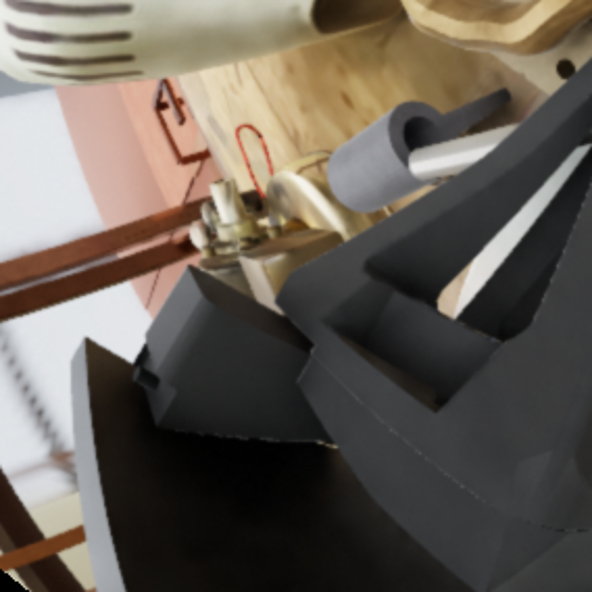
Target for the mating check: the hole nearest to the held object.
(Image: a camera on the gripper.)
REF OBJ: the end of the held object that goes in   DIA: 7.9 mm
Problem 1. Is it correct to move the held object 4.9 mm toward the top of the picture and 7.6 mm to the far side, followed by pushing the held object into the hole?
No. Tilt the held object's tail end 11° toward the top of the picture, pivoting on its leading end. Then make that move, and guide it straight in.

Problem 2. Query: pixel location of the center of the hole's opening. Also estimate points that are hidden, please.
(424, 138)

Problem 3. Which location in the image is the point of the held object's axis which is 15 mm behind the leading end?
(460, 156)

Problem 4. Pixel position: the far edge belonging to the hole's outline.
(439, 129)

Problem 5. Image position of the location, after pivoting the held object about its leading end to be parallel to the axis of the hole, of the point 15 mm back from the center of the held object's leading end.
(454, 144)

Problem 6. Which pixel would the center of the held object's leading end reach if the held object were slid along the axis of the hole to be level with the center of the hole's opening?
(415, 166)

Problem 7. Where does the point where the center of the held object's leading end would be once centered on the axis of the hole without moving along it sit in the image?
(427, 137)

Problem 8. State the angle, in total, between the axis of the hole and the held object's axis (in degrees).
12
